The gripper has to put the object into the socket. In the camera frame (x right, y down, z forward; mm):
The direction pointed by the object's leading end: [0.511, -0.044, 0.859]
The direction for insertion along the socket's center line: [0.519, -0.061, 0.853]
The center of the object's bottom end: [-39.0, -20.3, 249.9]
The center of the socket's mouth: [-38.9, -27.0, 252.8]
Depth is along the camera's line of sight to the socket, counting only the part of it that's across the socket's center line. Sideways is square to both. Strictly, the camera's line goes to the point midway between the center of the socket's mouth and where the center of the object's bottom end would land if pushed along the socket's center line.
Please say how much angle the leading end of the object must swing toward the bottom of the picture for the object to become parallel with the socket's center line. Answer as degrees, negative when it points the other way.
-1
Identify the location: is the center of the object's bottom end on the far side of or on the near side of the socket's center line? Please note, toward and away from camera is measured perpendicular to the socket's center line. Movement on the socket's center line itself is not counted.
near side
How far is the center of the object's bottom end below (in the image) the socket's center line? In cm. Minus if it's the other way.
0.64
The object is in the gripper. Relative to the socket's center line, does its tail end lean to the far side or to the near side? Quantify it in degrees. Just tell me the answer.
0°
